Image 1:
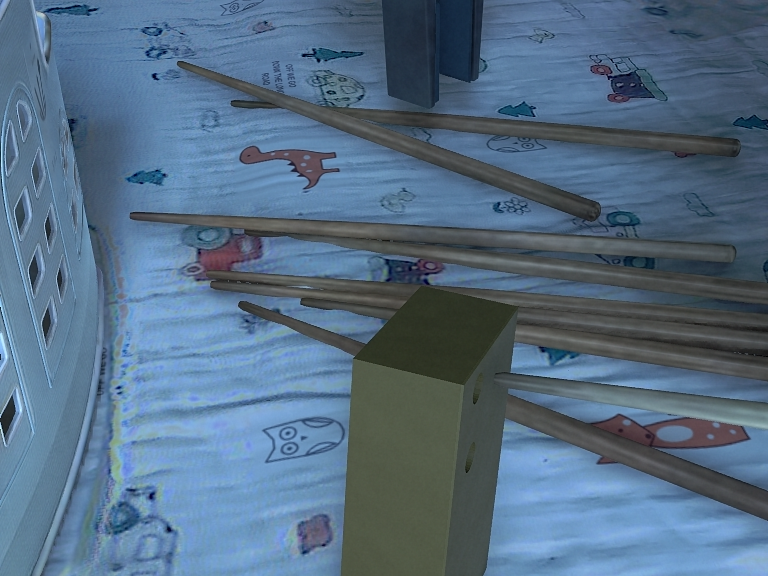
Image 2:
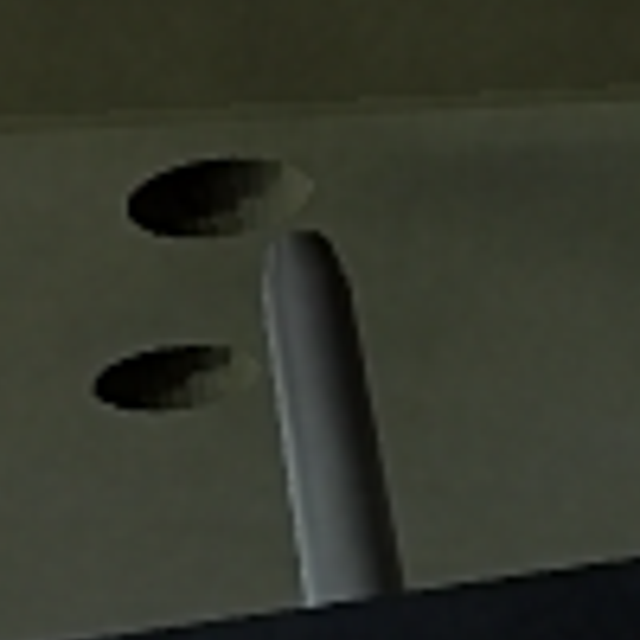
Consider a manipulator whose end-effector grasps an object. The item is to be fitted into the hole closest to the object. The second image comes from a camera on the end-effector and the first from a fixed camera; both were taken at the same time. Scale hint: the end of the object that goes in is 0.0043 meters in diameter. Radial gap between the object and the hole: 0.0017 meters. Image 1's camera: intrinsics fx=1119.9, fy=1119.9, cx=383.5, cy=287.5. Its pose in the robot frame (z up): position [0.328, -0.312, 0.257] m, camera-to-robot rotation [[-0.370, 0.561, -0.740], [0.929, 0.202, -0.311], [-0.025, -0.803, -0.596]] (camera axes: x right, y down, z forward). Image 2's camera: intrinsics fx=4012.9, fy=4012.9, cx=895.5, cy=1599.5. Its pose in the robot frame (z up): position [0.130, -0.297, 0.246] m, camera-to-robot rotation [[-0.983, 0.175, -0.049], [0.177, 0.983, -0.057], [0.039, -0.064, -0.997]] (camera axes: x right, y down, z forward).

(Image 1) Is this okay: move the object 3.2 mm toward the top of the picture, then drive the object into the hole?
Not yet. That move goes the wrong way. Tilt the object's tail end 5 deg toward the bottom of the picture and 5 deg further from the camera, pivoting on its leading end. Move the object 3.2 mm toward the bottom of the picture. Then push it straight in.
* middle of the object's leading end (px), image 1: (495, 378)
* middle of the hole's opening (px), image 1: (477, 388)
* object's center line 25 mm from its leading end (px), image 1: (601, 393)
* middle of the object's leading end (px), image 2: (299, 248)
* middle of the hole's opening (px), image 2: (219, 199)
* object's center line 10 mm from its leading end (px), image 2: (335, 471)
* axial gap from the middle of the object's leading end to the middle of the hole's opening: 3.3 mm
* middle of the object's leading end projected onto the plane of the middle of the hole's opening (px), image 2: (286, 172)
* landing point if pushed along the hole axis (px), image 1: (481, 375)
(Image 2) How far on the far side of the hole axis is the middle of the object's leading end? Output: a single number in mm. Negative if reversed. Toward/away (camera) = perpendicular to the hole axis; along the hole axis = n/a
-1.7
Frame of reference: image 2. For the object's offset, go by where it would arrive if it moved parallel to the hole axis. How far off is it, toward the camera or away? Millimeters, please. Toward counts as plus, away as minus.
+1.7 mm
